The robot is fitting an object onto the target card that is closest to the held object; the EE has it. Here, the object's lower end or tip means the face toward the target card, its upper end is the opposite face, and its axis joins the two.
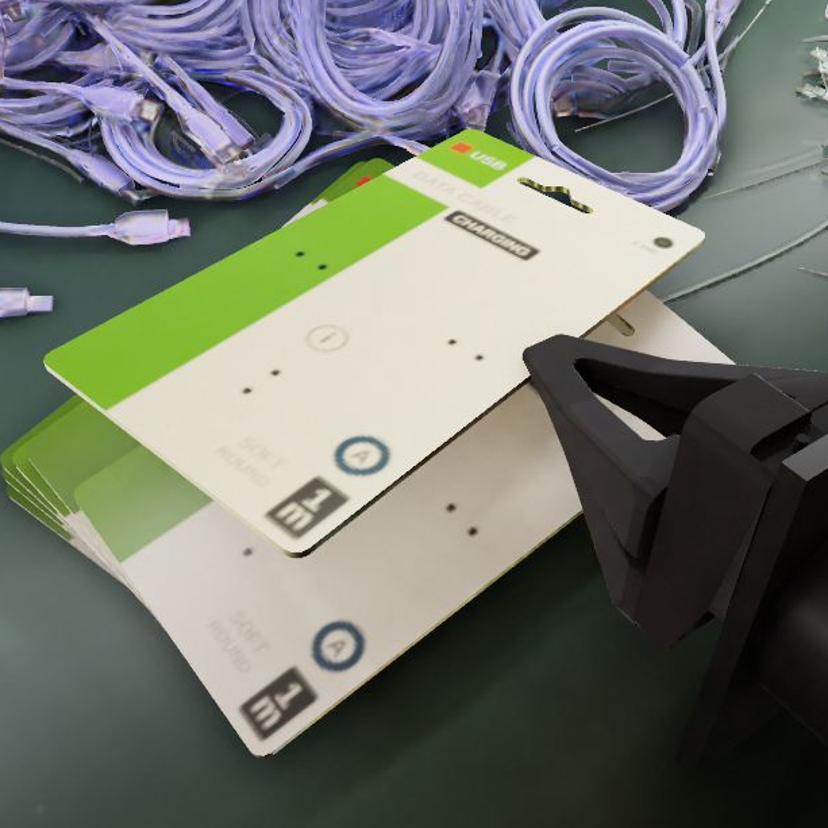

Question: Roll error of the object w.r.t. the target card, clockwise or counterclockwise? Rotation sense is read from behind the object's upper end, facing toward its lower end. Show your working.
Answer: Across its lower end, its midline runs from (286, 230) to (543, 370)
Matched to the target card, that would run from (307, 220) to (522, 384)
So it's rolled about 10° counterclockwise
Final answer: Counterclockwise
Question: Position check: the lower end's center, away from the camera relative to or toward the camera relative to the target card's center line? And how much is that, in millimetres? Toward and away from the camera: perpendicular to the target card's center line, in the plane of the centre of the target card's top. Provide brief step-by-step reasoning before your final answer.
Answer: Lower end at (405, 294), target card at (419, 430)
Gap along the axis ≈ 25.6 mm
Pushed straight on, it lands at (409, 348)
Its miss has a component of 83.1 px away from the camera
Scale that way ≈ 2.64 px/mm
Offset = 83.1 / 2.64 = 31.5 mm
Final answer: Away, 31.5 mm
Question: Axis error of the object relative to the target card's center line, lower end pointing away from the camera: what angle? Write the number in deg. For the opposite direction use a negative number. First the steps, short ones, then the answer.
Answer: Lower end at (405, 294)
10 mm back along its center line: (405, 266)
If it were straight, that would be at (403, 272)
The difference has a component of 6.0 px away from the camera
At about 2.6 px/mm, that's 6.0 / 2.6 = 2.3 mm
Its upper end leans asin(2.3 / 10) = 13° that way, so its lower end points toward the camera
Final answer: -13
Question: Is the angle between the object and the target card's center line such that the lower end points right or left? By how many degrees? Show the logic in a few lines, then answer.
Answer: Lower end at (405, 294)
10 mm back along its center line: (405, 266)
If it were straight, that would be at (403, 272)
The difference has a component of 2.6 px right
At about 3.47 px/mm, that's 2.6 / 3.47 = 0.7 mm
Its upper end leans asin(0.7 / 10) = 4° that way, so its lower end points left
Final answer: Left, 4 deg
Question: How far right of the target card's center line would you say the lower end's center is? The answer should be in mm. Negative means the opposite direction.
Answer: -1.3
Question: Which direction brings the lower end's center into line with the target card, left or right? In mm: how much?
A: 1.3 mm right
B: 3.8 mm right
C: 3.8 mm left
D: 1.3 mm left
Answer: A
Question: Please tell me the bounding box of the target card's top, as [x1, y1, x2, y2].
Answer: [62, 194, 757, 764]
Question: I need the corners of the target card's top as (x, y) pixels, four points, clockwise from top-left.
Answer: (62, 491), (532, 194), (757, 373), (259, 764)
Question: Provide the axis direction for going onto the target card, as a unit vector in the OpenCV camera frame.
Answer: [0.02, 0.55, 0.83]
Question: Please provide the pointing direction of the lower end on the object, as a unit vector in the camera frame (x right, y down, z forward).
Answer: [-0.04, 0.73, 0.68]
